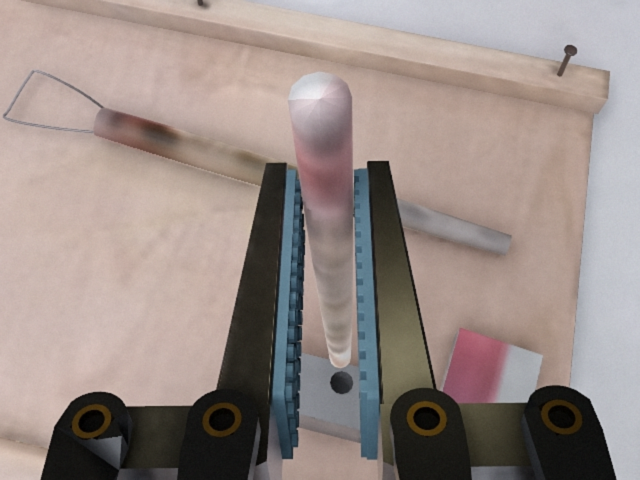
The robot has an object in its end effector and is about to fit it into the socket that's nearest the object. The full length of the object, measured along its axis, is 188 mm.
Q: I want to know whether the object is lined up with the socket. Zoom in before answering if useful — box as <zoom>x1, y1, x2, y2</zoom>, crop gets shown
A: <zoom>280, 330, 380, 430</zoom>
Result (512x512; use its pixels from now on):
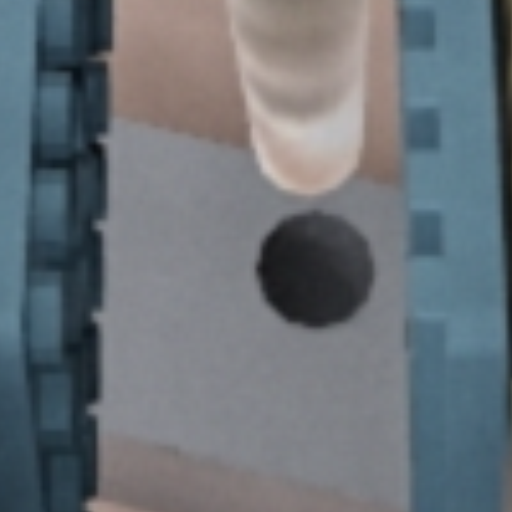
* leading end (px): (308, 141)
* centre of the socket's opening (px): (315, 269)
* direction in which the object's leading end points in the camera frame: [0.04, 0.38, 0.92]
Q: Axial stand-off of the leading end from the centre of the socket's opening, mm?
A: Unclear when looking along the axis: about 16 to 51 mm. A side view would help.
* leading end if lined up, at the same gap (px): (339, 168)
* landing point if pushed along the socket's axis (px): (287, 244)
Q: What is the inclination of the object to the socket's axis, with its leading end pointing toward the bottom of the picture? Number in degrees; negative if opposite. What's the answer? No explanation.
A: -1
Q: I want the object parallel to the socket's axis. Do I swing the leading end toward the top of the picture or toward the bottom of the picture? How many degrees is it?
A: 1° down
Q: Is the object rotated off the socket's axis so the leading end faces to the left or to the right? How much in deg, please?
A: 4° right
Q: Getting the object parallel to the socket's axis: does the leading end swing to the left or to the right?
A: left
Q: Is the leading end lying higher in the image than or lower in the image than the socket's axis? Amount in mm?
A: 2.1 mm higher
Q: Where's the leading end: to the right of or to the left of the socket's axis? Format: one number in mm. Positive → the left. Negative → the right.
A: 2.4
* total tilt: 4°
